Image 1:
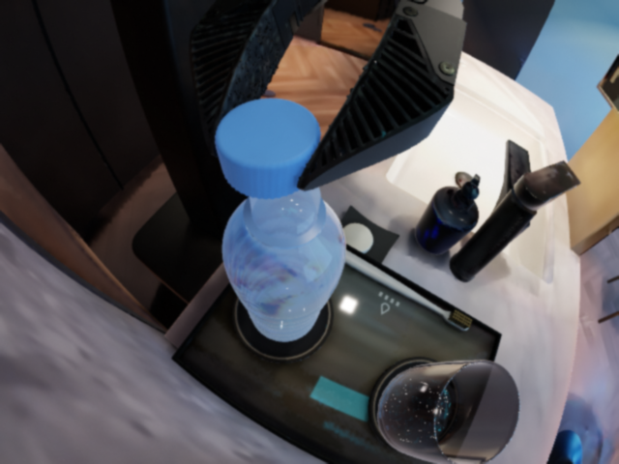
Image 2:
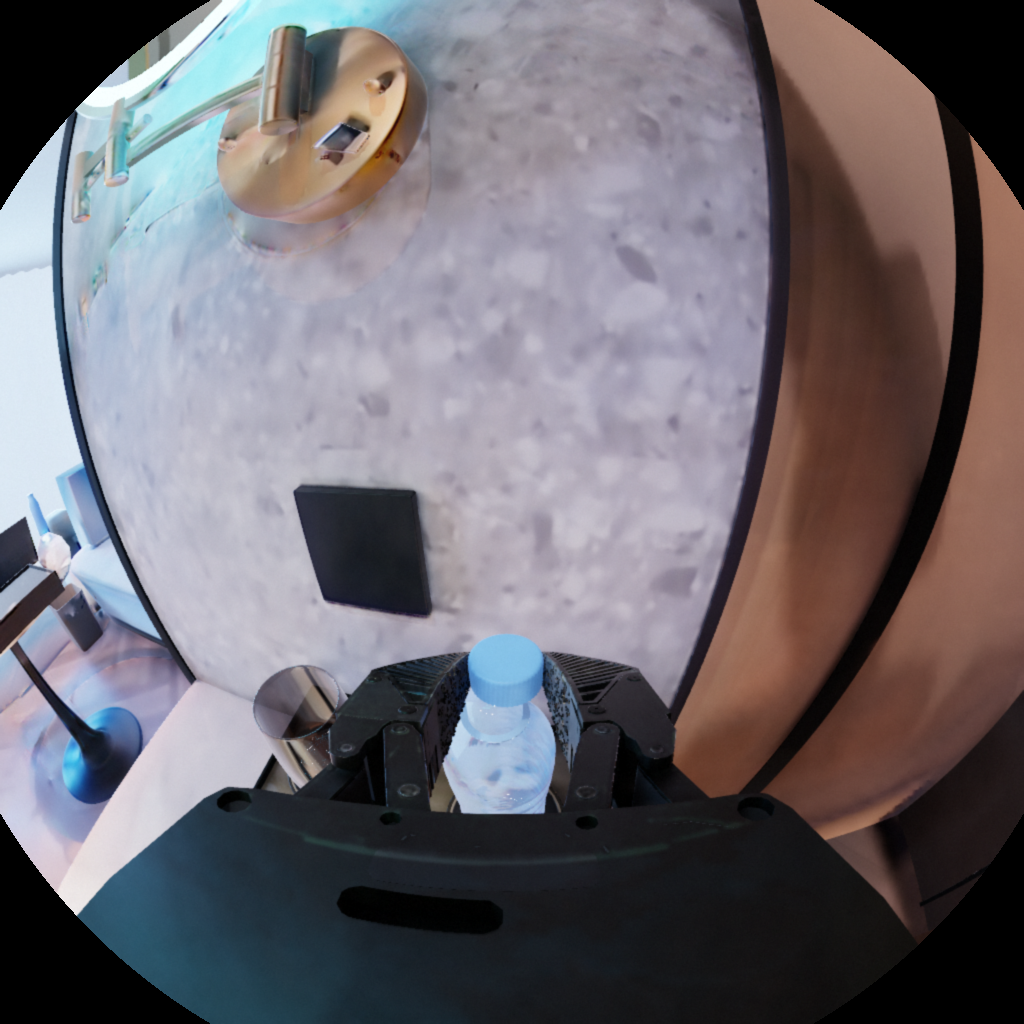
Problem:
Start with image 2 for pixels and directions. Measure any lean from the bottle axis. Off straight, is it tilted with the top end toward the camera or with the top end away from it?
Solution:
Top away
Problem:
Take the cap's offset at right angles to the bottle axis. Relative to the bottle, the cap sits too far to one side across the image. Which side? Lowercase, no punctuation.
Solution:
right
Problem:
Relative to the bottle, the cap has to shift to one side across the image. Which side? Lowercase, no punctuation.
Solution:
left
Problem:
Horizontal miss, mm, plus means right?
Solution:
5.7 mm
